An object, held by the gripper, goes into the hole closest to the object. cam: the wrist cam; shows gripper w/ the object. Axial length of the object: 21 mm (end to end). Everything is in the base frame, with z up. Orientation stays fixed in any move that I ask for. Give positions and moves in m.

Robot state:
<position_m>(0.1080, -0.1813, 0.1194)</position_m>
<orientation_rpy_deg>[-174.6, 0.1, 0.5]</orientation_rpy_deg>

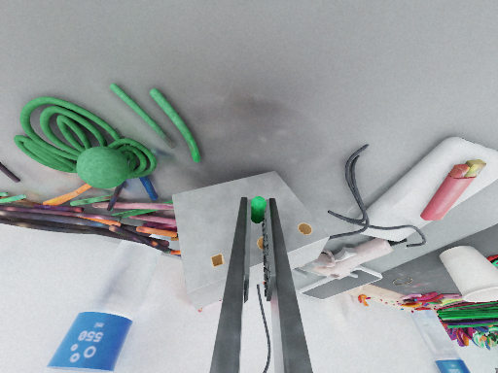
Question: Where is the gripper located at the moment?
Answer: (0.1080, -0.1813, 0.1194)
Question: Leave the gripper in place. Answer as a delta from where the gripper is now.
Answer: (0.0000, 0.0000, 0.0000)
